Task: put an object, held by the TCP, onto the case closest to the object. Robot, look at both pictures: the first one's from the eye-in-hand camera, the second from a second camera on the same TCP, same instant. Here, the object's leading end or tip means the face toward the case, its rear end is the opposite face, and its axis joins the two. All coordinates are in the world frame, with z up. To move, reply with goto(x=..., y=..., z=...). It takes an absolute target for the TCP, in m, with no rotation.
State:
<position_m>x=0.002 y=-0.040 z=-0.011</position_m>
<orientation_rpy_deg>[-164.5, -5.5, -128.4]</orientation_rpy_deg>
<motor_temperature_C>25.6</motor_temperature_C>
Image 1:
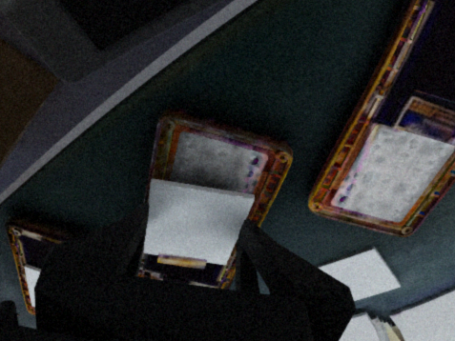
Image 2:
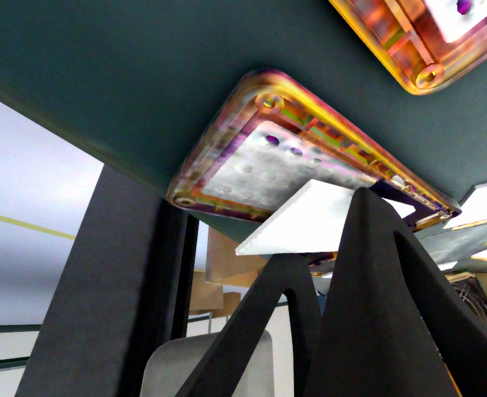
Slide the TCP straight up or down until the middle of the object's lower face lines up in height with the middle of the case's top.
goto(x=0.002, y=-0.040, z=-0.018)

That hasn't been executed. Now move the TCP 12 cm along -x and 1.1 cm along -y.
goto(x=-0.118, y=-0.051, z=-0.011)
